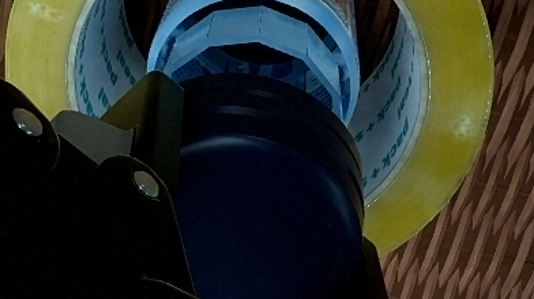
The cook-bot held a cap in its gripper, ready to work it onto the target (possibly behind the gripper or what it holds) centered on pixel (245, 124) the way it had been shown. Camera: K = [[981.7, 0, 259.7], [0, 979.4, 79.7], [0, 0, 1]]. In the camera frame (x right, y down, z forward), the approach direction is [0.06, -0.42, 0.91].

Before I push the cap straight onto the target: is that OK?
Not yet. Tilt the cap's rear end 8° toward the camera, pivoting on its leading end. Then push it straight on.
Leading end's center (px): (240, 173)
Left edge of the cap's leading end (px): (119, 155)
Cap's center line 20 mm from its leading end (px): (228, 246)
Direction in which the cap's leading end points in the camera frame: [0.08, -0.54, 0.84]
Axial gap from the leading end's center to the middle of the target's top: 19.2 mm
